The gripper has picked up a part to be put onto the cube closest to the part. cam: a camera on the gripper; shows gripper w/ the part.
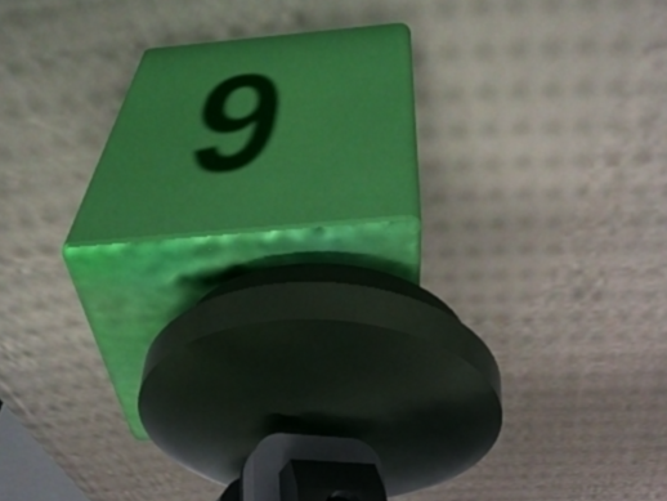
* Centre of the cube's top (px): (253,353)
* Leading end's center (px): (326,356)
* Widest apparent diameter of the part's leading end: 290 px
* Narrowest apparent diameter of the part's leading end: 163 px
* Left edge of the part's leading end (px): (180,344)
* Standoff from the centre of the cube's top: 1.9 mm
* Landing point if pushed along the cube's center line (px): (326,349)
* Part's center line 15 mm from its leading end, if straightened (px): (322,426)
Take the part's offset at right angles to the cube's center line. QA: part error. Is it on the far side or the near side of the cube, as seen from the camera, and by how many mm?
Near side, 3.6 mm
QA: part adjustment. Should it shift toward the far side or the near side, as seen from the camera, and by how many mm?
Far side, 3.6 mm
